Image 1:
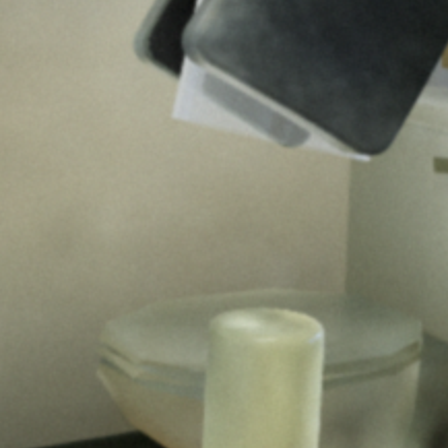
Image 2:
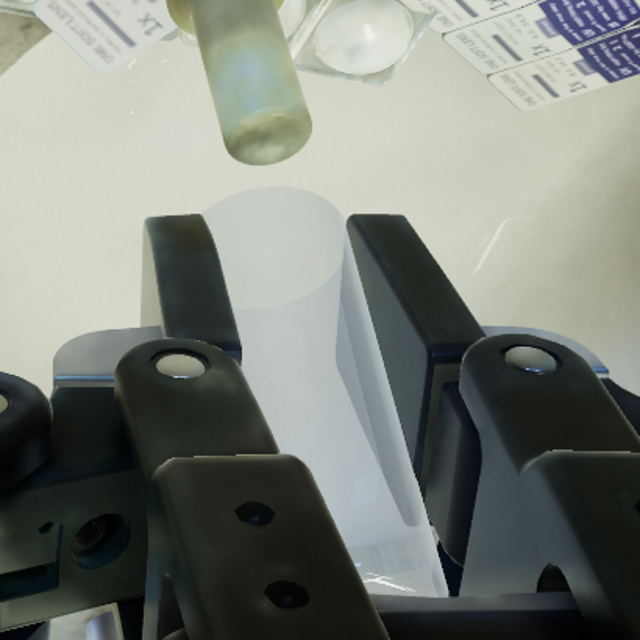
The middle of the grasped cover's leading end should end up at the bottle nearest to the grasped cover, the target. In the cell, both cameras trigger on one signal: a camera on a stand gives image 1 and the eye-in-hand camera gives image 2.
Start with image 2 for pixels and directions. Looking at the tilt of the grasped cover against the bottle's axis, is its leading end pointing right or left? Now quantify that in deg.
1 degree right
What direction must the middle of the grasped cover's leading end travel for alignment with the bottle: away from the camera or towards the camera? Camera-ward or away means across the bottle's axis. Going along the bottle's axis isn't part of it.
Away
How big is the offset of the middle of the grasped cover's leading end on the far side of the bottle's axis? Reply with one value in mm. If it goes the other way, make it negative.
-2.1
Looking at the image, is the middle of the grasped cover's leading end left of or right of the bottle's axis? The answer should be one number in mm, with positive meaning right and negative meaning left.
-4.4
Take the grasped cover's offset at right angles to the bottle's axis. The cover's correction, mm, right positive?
4.4 mm
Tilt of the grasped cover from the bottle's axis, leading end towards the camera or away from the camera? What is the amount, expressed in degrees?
11 degrees away
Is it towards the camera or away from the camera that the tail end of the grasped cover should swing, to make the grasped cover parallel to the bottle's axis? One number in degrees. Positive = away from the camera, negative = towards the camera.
11
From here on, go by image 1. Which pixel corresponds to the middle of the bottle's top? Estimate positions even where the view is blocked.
(266, 321)
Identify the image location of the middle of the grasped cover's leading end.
(271, 139)
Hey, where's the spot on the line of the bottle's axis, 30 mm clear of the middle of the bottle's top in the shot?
(284, 33)
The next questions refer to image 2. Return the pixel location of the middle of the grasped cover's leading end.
(263, 250)
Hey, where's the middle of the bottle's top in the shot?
(270, 141)
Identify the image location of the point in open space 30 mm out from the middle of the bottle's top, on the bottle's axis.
(321, 325)
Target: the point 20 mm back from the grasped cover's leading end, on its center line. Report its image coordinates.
(290, 367)
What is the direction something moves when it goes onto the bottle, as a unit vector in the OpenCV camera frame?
[-0.12, -0.80, 0.59]
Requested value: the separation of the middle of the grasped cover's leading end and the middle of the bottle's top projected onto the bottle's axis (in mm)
18.4
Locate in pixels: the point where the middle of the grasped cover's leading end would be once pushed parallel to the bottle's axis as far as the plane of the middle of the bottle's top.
(235, 140)
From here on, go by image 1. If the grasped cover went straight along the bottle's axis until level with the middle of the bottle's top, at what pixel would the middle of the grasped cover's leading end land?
(261, 308)
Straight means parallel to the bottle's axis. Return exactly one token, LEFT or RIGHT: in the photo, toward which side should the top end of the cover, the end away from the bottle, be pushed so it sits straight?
LEFT
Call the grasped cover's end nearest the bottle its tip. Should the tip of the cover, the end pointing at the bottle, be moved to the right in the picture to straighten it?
Yes
